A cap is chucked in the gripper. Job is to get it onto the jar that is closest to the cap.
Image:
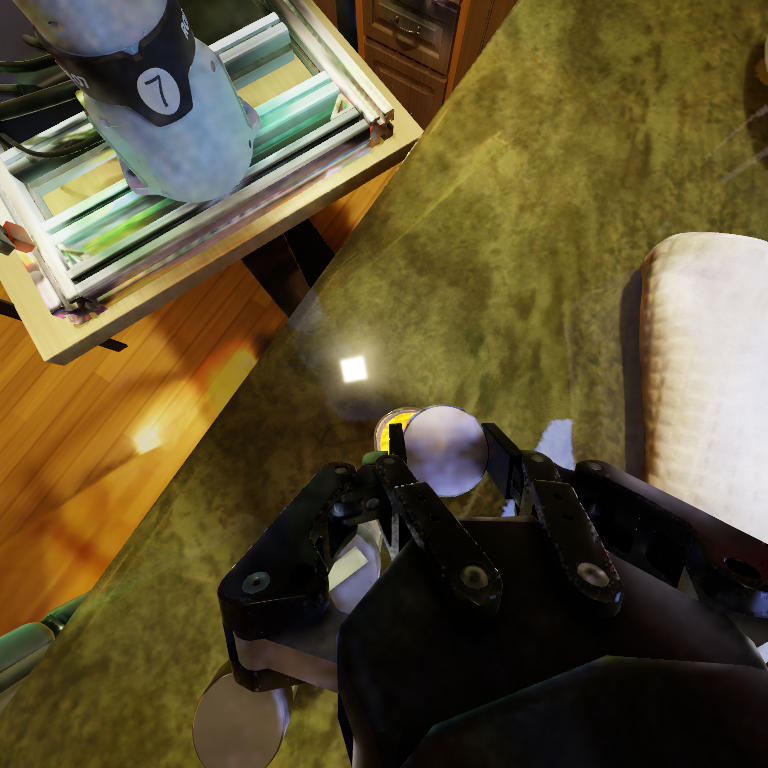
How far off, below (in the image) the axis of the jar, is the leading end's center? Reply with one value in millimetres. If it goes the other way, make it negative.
2.0
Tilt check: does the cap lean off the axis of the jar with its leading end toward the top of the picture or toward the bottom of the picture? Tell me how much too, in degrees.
0.0°
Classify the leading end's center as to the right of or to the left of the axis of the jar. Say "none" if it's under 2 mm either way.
right
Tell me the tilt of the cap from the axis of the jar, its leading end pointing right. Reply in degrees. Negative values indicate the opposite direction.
3.1
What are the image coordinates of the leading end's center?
(440, 447)
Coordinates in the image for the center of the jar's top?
(412, 444)
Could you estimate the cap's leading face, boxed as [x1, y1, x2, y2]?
[398, 405, 482, 492]
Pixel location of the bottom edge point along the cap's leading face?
(442, 492)
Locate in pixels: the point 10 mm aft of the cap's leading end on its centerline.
(443, 448)
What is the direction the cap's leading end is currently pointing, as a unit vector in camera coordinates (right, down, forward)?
[0.05, 0.18, 0.98]
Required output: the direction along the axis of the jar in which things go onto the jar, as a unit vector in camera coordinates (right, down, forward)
[0.00, 0.18, 0.98]
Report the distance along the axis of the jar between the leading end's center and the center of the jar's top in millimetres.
Unclear when looking along the axis: roughly 0 to 13 mm. A side view would settle it.
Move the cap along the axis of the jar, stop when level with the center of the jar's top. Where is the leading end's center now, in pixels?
(439, 447)
